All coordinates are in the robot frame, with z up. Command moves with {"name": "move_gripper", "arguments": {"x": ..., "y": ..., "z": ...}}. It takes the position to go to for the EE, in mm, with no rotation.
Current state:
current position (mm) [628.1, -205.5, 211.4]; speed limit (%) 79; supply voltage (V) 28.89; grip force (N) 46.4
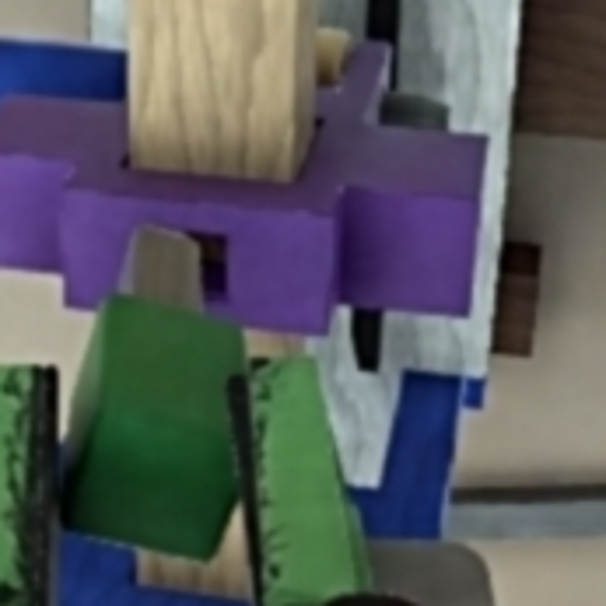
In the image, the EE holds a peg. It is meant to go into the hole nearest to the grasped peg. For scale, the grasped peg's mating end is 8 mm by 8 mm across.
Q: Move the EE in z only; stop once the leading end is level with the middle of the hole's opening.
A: {"name": "move_gripper", "arguments": {"x": 628.1, "y": -205.5, "z": 202.0}}
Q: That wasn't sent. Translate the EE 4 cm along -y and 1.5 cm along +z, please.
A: {"name": "move_gripper", "arguments": {"x": 628.1, "y": -245.5, "z": 226.4}}
